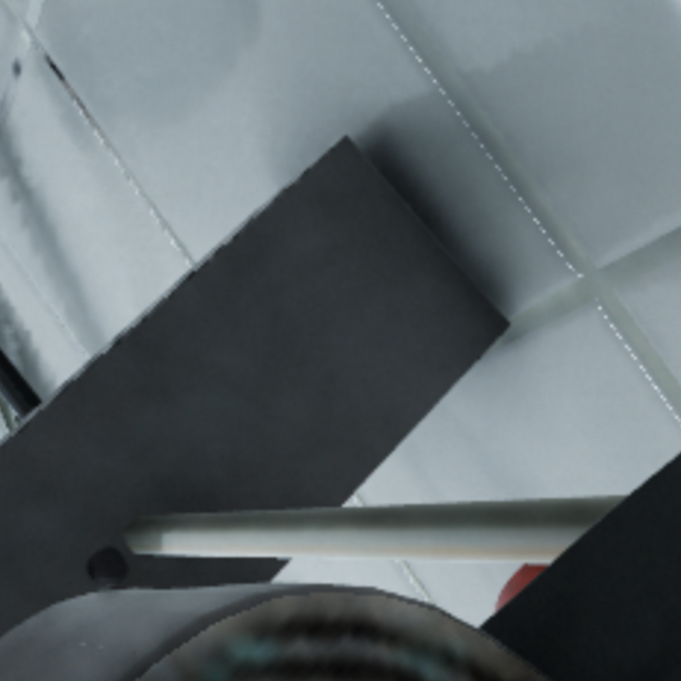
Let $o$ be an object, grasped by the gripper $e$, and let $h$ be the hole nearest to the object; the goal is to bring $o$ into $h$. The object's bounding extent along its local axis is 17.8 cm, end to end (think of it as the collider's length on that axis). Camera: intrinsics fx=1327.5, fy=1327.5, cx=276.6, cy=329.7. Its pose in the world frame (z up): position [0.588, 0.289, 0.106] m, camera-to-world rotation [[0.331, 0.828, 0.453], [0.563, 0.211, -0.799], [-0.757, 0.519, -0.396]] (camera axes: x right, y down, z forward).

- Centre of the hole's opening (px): (107, 567)
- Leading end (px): (141, 535)
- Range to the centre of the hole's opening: 17.5 cm
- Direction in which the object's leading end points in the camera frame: [-0.36, 0.14, 0.92]
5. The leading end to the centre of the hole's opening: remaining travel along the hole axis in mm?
Can't tell exactly when looking along the axis: about 0 to 14 mm. A side view would help.
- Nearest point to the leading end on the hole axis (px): (116, 566)
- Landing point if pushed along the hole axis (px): (132, 537)
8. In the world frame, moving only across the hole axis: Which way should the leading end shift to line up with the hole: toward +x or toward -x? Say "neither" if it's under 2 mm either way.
neither
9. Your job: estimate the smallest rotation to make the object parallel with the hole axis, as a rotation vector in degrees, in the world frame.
[-1, 0, 3]
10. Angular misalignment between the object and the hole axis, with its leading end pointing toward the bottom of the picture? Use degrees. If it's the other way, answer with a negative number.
-2.8
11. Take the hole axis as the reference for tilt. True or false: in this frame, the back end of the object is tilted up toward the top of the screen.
False
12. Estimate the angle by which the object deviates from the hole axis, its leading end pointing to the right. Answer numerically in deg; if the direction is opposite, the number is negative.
-1.0
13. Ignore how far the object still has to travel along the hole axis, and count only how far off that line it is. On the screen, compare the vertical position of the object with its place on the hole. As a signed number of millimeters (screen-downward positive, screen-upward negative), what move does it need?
+4 mm
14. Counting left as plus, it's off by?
-3 mm
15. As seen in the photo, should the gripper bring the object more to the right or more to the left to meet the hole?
It should bring it more to the left.
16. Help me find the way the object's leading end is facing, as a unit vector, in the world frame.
[0.42, -0.91, -0.02]
